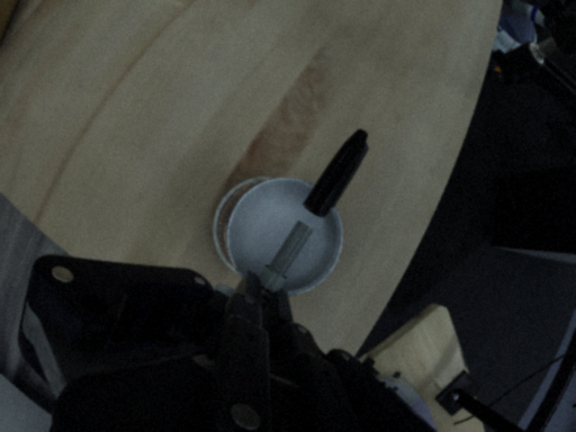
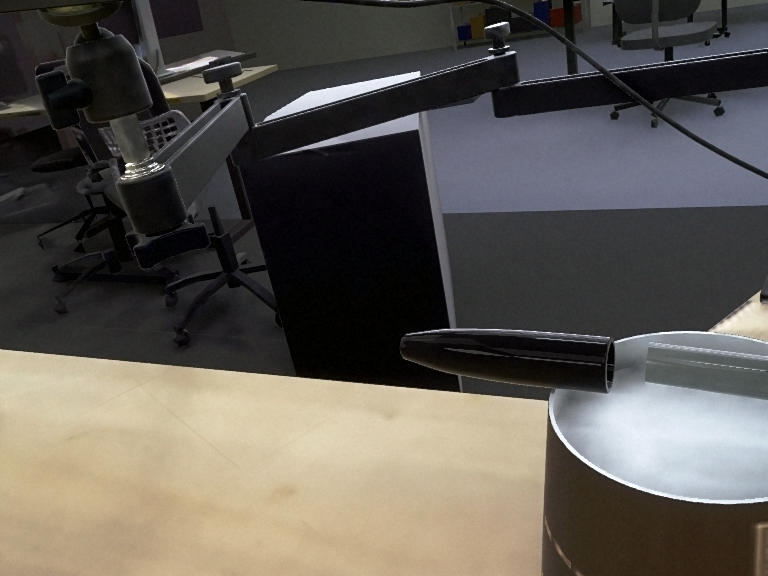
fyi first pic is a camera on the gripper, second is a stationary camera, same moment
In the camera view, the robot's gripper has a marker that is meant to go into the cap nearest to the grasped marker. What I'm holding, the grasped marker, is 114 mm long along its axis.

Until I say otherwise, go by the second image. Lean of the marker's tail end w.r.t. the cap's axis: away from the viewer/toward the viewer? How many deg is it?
3 degrees away
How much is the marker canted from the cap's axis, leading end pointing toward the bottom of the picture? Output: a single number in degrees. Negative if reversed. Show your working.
Leading end at [647, 361]
10 mm back along its center line: [698, 368]
If it were straight, that would be at [698, 366]
The difference has a component of 2.4 px toward the bottom of the picture
At about 4.77 px/mm, that's 2.4 / 4.77 = 0.5 mm
Its tail end leans asin(0.5 / 10) = 3° that way, so its leading end points toward the top of the picture
Final answer: -3
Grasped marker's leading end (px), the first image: [305, 225]
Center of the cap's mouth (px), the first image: [313, 211]
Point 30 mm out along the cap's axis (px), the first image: [279, 263]
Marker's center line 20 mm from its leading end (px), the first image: [283, 259]
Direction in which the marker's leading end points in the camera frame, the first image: [0.54, -0.84, 0.02]
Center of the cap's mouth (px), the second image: [610, 365]
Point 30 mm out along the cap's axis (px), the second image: [764, 379]
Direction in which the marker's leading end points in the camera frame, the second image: [-0.91, -0.10, 0.41]
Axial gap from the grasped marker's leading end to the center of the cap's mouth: 7.7 mm
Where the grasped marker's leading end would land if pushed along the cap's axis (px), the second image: [610, 358]
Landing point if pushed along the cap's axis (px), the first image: [314, 211]
